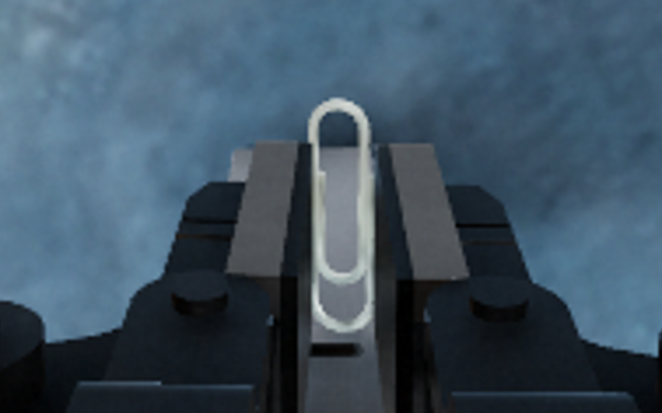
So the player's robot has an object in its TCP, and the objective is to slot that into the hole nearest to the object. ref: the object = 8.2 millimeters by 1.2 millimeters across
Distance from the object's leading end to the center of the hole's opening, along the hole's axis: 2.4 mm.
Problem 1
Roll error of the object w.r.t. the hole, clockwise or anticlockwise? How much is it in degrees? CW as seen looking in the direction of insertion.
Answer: clockwise, 8°

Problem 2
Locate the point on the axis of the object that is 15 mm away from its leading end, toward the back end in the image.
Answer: [342, 210]

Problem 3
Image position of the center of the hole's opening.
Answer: [314, 350]

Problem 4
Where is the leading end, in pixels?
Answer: [341, 330]

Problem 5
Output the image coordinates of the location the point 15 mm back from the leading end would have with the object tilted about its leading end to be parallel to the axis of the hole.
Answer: [341, 209]

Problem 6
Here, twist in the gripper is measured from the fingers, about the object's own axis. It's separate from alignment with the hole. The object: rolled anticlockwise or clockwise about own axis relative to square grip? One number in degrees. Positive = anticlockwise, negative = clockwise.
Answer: -6

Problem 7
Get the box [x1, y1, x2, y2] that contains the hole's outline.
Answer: [271, 344, 356, 356]

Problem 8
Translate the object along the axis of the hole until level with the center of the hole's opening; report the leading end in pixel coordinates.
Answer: [342, 349]
